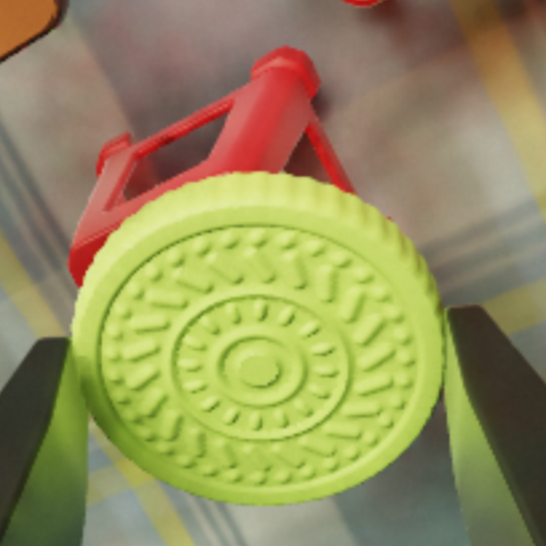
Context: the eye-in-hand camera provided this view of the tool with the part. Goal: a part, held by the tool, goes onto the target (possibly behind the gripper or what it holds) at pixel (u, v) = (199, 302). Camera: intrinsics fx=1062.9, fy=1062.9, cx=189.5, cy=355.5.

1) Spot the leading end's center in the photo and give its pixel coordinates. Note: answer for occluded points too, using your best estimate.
(258, 334)
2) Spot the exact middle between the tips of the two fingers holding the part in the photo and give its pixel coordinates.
(247, 350)
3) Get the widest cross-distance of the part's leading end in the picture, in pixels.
364 px
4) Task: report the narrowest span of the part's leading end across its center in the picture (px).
303 px
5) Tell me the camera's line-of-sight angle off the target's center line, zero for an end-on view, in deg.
27°
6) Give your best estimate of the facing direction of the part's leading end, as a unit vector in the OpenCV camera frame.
[0.06, -0.58, 0.82]
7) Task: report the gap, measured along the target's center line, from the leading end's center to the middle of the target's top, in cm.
0.75 cm
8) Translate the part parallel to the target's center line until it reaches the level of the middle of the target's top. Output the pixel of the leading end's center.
(267, 309)
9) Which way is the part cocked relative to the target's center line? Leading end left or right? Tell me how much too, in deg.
left, 11°
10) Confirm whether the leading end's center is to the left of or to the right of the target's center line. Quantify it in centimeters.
right, 0.85 cm
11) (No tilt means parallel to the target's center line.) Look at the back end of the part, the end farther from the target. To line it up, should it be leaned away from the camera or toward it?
Toward it
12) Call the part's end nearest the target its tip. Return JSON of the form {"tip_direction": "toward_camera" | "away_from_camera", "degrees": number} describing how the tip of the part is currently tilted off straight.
{"tip_direction": "toward_camera", "degrees": 5}
